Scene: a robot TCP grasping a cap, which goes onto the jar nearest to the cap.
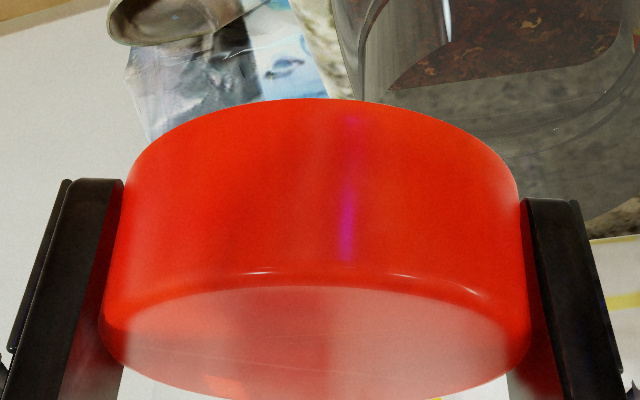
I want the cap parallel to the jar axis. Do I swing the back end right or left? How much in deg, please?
right, 2°
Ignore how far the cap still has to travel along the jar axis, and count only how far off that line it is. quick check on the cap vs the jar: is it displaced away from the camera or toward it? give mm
toward the camera, 6 mm
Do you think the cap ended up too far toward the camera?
Yes
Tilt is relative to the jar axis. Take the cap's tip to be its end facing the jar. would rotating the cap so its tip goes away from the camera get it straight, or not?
yes
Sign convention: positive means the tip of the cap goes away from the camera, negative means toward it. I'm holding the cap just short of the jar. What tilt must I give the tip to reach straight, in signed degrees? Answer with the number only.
9
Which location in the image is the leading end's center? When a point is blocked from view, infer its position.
(320, 212)
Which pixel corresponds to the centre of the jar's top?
(521, 147)
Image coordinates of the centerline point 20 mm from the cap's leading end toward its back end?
(316, 346)
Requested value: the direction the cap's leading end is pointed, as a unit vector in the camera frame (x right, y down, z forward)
[0.03, -0.87, 0.49]
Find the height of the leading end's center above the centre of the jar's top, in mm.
14 mm
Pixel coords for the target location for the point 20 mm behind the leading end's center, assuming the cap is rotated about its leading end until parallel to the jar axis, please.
(317, 336)
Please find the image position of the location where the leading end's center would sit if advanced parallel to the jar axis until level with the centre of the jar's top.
(322, 144)
